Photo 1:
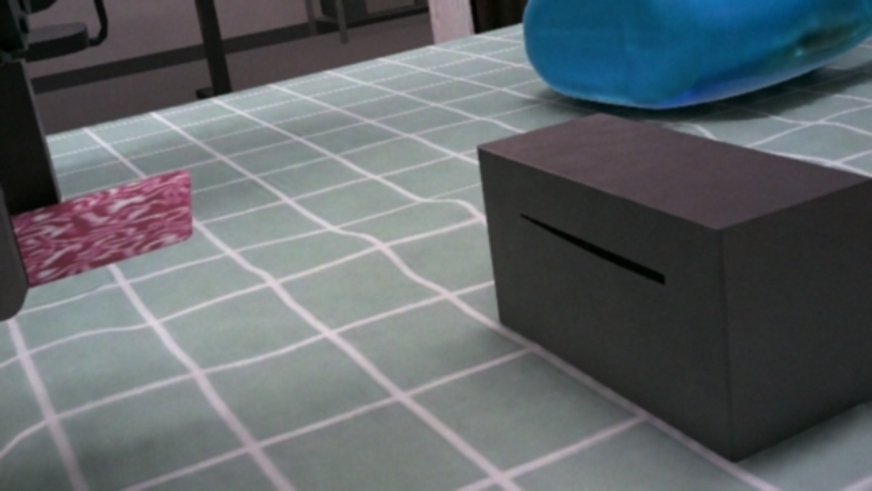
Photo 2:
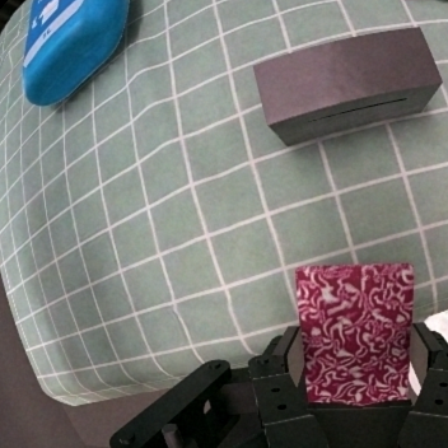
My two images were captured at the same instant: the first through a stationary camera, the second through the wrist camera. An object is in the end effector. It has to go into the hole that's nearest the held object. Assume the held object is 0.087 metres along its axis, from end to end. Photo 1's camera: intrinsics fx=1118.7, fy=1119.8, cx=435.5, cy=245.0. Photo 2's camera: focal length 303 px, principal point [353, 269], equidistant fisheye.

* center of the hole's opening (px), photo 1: [585, 246]

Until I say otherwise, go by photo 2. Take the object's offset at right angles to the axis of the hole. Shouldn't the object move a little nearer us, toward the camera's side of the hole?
No

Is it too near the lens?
Yes
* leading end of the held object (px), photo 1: [191, 199]
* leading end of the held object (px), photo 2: [354, 264]
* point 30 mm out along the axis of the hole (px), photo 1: [470, 282]
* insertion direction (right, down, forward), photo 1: [0.88, -0.27, 0.38]

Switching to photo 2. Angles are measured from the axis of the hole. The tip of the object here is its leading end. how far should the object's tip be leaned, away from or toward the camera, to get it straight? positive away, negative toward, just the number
+4°
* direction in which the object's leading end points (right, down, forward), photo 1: [0.95, -0.28, 0.13]
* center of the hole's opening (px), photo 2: [357, 109]
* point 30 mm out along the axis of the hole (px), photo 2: [372, 157]
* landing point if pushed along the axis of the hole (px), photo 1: [516, 115]
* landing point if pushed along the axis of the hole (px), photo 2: [308, 103]
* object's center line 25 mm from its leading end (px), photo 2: [356, 314]
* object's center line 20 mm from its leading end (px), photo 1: [97, 225]

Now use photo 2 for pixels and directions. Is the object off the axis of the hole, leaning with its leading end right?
yes

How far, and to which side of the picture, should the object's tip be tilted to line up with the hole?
14° to the left
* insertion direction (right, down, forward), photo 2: [-0.27, -0.95, -0.17]
